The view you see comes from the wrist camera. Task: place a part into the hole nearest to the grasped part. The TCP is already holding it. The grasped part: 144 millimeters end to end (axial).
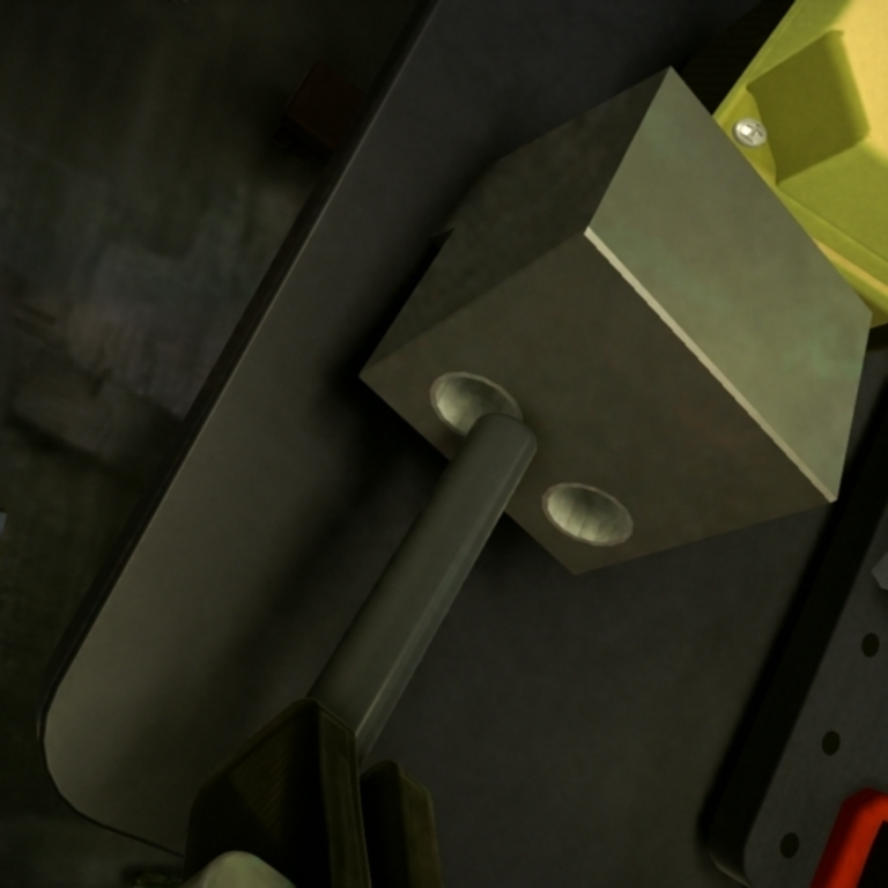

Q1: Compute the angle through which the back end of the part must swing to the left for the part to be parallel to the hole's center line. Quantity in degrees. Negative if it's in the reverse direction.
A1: -3
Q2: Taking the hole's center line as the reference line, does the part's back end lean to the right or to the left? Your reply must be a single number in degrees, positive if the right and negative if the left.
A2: -3
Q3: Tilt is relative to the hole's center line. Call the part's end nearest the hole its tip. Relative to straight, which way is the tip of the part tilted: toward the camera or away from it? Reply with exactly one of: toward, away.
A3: toward
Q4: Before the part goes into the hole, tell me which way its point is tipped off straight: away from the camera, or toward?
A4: Toward
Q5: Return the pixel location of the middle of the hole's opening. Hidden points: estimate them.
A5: (475, 409)
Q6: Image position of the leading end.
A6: (509, 429)
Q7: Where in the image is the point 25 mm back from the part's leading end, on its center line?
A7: (442, 547)
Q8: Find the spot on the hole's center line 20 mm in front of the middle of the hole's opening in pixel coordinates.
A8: (428, 498)
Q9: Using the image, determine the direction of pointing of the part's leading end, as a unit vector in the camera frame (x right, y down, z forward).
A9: [0.45, -0.72, 0.53]
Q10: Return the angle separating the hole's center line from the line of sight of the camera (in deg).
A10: 51
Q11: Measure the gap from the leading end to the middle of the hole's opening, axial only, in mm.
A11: 0.7
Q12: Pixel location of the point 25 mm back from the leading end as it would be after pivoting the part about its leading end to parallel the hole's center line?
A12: (452, 545)
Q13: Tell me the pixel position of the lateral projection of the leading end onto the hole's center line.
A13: (474, 412)
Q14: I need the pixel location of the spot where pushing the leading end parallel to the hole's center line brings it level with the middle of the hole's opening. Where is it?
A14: (511, 426)
